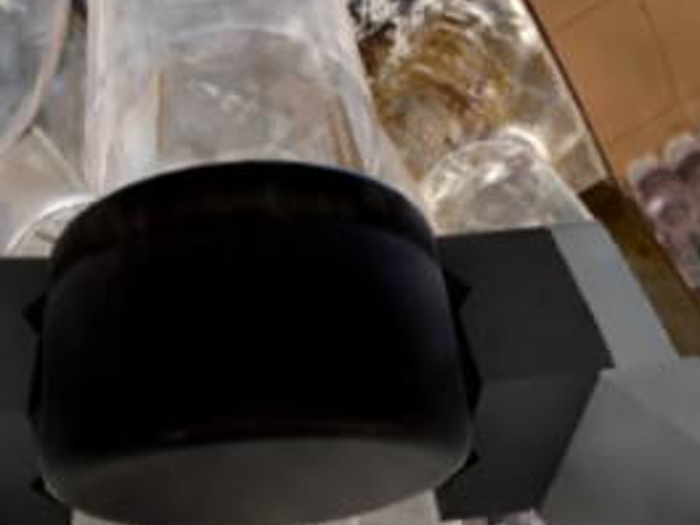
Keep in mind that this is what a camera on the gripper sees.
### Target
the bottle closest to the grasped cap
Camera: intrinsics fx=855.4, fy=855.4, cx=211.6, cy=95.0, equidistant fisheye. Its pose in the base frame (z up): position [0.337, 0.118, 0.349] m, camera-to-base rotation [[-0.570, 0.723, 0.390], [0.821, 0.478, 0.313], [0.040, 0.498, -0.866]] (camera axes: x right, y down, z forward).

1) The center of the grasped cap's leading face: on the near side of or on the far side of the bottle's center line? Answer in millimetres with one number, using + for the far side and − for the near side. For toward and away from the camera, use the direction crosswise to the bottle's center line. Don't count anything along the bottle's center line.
-3.0
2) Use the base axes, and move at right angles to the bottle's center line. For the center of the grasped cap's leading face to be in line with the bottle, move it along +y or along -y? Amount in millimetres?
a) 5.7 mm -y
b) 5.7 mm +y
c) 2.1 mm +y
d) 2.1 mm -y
c
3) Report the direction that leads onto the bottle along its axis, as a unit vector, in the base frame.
[0.00, 0.00, -1.00]
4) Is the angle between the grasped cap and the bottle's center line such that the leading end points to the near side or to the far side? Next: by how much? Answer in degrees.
19° to the near side
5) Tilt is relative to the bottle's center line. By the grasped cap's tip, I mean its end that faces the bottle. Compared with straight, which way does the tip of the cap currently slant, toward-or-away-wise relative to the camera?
Toward the camera
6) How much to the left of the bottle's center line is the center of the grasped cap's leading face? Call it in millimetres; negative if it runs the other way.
0.2
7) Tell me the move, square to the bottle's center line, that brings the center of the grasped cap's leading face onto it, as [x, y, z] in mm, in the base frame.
[2.2, 2.1, 0.0]
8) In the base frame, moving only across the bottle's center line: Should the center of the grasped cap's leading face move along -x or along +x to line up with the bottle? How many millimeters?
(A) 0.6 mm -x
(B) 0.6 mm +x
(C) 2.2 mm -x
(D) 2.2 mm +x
D
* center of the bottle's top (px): (242, 247)
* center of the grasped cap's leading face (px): (242, 272)
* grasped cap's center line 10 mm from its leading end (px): (251, 392)
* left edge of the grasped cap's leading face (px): (53, 285)
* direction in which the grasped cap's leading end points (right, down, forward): [-0.04, -0.76, 0.65]
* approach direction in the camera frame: [-0.04, -0.50, 0.87]
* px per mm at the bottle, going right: 11.6
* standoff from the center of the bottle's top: 6.6 mm
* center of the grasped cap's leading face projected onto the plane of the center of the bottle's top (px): (237, 220)
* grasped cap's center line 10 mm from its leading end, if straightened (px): (252, 368)
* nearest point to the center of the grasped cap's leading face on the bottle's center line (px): (248, 300)
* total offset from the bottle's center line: 3.0 mm
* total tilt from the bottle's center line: 19°
